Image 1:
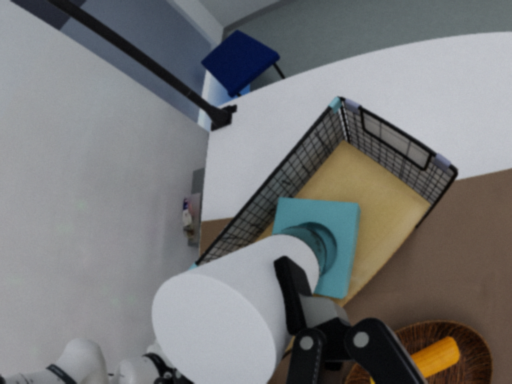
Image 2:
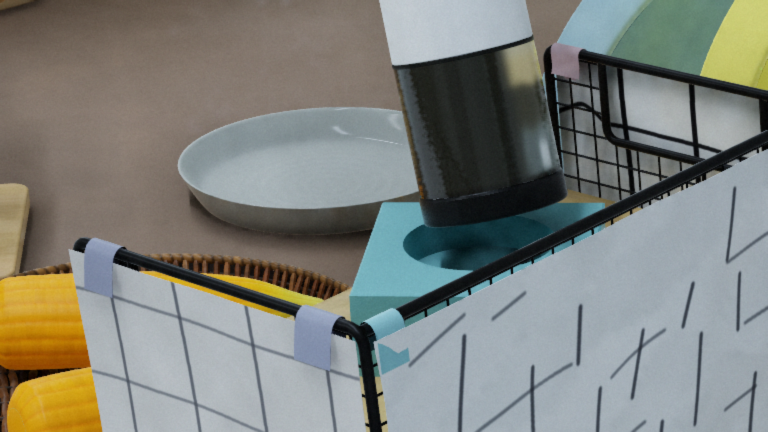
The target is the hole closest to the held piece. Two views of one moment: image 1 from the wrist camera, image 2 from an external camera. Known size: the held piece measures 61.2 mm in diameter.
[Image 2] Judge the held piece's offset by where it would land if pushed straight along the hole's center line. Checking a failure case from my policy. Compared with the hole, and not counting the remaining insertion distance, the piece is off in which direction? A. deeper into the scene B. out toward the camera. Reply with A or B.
A

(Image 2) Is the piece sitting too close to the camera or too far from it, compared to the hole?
Too far

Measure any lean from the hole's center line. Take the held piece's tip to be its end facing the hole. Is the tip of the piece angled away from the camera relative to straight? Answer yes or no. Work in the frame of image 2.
no

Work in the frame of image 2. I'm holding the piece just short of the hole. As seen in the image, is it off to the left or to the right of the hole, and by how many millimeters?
To the right, 7.5 mm

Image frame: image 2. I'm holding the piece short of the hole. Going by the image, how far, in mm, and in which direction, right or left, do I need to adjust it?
7.5 mm, left

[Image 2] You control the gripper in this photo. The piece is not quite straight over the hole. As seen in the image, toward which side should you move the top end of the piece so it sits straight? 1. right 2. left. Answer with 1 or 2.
1

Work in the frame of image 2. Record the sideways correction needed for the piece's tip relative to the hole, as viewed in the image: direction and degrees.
Left, 10°
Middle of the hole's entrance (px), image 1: (308, 250)
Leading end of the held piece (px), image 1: (298, 253)
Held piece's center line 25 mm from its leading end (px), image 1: (293, 259)
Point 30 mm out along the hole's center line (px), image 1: (299, 248)
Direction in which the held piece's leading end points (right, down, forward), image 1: [0.36, 0.05, 0.93]
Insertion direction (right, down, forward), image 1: [0.50, 0.28, 0.82]
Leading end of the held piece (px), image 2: (496, 210)
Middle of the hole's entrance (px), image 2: (479, 241)
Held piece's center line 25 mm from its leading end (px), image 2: (484, 152)
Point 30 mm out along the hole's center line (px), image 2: (476, 173)
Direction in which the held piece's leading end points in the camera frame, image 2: [0.21, 0.97, 0.11]
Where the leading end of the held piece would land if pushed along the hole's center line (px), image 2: (497, 236)
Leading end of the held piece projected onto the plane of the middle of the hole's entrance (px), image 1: (302, 254)
